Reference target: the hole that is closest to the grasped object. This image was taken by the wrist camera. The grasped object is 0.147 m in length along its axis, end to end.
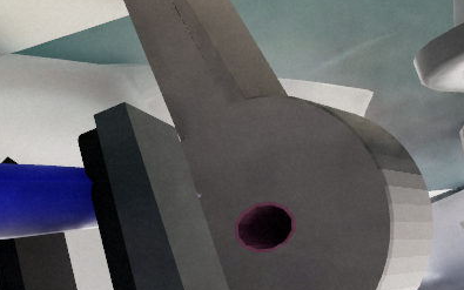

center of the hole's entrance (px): [264, 227]
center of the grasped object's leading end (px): [199, 195]
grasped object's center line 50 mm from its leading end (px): [42, 201]
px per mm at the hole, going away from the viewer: 5.1
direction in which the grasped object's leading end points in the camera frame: [0.33, -0.03, 0.94]
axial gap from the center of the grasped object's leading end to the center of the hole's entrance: 25.0 mm
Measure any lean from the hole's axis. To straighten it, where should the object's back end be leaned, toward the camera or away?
It should be leaned away from the camera.
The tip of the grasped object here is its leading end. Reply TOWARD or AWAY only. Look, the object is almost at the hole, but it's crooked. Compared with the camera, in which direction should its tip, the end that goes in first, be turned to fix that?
TOWARD
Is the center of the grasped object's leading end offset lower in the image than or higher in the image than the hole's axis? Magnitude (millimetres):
higher, 4.9 mm
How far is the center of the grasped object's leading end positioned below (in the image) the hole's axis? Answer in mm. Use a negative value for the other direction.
-4.9
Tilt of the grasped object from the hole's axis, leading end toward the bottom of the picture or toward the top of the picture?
up
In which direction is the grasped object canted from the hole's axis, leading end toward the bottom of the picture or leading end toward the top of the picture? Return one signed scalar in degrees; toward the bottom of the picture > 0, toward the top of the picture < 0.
-2
